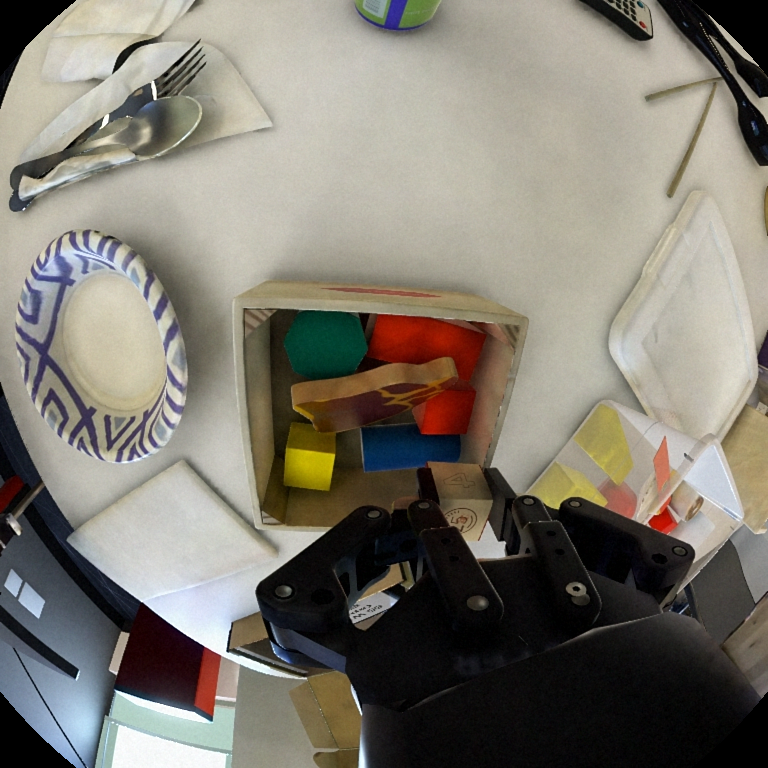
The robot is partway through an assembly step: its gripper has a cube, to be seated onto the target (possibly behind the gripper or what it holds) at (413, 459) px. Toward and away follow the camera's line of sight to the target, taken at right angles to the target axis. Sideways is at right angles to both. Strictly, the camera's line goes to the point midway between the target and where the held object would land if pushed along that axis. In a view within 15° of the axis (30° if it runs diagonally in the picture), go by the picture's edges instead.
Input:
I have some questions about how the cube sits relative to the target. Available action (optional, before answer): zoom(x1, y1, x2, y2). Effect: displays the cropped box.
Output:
zoom(300, 340, 550, 590)
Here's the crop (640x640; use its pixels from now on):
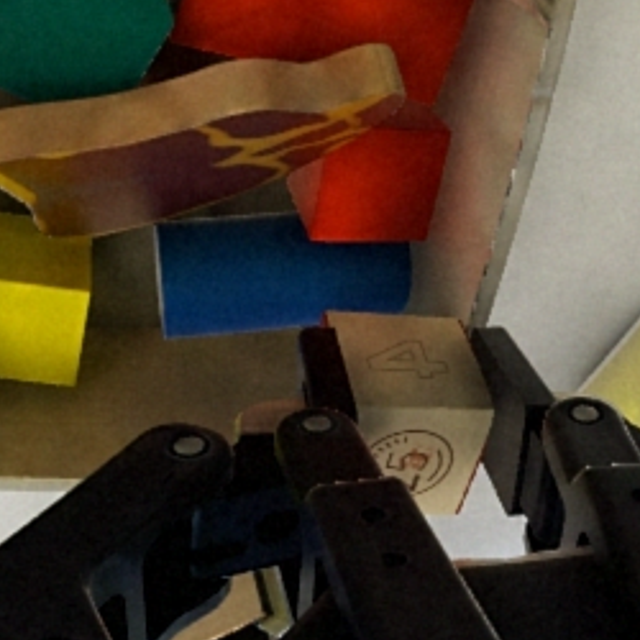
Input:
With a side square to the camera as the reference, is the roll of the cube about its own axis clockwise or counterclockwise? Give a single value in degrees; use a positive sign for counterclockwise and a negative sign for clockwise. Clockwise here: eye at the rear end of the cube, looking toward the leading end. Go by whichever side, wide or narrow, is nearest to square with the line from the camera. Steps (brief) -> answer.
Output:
Across its leading end, its midline runs from [309, 364] to [443, 371]
Square to the camera, that would run from [310, 386] to [445, 349]
So it's rolled about 24° clockwise
Answer: -24
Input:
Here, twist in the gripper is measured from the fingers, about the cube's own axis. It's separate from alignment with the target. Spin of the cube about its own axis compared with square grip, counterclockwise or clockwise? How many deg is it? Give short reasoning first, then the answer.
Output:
Across its leading end, its midline runs from [309, 364] to [443, 371]
Square in the fingers, that would run from [308, 371] to [445, 365]
So it's rolled about 7° clockwise
Answer: 7° clockwise
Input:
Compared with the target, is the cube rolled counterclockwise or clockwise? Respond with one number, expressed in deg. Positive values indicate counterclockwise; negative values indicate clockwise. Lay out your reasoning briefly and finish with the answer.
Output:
Across its leading end, its midline runs from [309, 364] to [443, 371]
Matched to the target, that would run from [308, 371] to [445, 365]
So it's rolled about 7° clockwise
Answer: -7
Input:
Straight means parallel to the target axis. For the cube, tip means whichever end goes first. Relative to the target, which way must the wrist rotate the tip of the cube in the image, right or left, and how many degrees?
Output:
Left, 6 degrees
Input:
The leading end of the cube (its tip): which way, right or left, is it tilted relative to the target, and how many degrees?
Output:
Right, 6°
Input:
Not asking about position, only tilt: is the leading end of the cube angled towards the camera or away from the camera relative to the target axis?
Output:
away
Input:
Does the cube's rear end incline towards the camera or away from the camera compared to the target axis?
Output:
towards
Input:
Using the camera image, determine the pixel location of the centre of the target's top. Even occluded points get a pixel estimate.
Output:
[291, 304]
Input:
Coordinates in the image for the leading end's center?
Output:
[378, 368]
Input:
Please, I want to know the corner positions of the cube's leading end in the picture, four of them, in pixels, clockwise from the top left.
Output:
[321, 308], [460, 317], [428, 421], [298, 415]
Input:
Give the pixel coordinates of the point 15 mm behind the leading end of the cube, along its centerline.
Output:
[390, 414]
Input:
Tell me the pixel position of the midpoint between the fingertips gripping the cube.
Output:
[398, 370]
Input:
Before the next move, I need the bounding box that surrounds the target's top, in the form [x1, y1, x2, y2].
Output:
[162, 273, 414, 333]
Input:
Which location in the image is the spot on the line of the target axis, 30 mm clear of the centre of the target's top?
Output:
[319, 386]
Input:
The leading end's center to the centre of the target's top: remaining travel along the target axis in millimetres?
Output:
30.6 mm
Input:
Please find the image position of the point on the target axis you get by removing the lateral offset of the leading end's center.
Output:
[320, 388]
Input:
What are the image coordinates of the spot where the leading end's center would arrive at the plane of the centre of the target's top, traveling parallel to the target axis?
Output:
[342, 287]
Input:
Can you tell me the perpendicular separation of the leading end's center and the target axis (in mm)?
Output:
12.9
